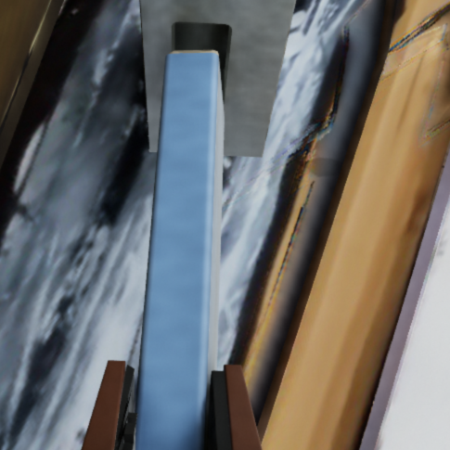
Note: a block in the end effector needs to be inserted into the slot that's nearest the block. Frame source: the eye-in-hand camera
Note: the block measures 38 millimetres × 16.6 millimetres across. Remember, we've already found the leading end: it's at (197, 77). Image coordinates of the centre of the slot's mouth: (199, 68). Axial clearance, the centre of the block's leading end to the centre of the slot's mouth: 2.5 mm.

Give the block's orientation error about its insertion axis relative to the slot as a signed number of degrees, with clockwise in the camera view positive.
-7°
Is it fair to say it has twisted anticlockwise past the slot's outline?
Yes
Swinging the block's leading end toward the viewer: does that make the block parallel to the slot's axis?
No
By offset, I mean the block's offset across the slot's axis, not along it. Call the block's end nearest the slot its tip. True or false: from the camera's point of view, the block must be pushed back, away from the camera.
False
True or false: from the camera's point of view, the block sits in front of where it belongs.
False
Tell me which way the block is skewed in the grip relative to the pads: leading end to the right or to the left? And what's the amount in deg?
1 deg right
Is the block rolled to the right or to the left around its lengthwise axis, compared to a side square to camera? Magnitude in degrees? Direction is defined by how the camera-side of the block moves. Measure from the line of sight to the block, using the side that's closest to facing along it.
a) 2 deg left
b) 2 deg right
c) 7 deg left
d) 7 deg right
c
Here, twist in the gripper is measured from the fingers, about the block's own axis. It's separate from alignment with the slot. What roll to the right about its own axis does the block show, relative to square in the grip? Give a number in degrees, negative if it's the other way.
-9
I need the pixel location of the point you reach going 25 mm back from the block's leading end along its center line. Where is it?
(193, 141)
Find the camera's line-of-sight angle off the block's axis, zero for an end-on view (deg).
53
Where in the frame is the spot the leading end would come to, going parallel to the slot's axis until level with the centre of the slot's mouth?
(197, 72)
